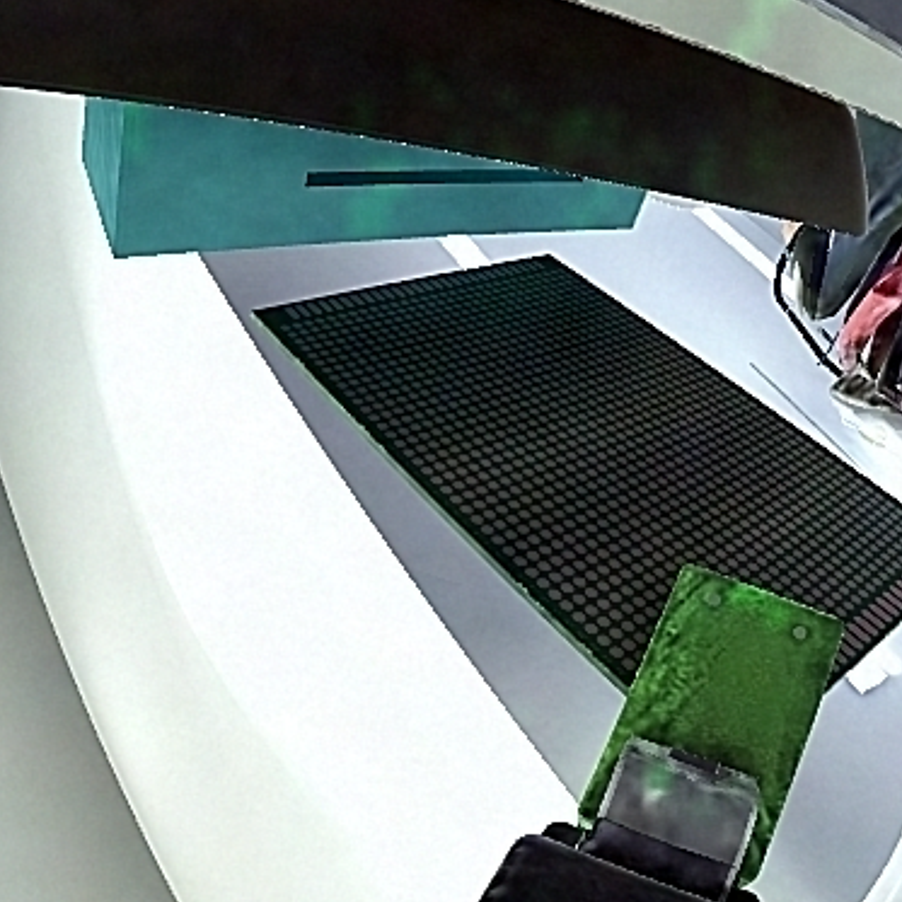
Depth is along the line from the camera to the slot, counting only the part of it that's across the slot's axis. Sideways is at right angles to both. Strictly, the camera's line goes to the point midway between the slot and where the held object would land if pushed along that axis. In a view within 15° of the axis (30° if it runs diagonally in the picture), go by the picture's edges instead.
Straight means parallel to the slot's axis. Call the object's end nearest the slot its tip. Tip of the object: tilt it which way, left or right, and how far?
10.1° to the right
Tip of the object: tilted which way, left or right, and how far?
10.1° to the left
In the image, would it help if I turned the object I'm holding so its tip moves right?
Yes
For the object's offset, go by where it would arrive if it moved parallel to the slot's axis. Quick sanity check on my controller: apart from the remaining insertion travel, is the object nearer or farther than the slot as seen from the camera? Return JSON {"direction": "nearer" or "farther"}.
{"direction": "nearer"}
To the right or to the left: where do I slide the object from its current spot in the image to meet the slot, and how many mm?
To the right, 23 mm
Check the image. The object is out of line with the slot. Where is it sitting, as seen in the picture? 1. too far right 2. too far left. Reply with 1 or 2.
2
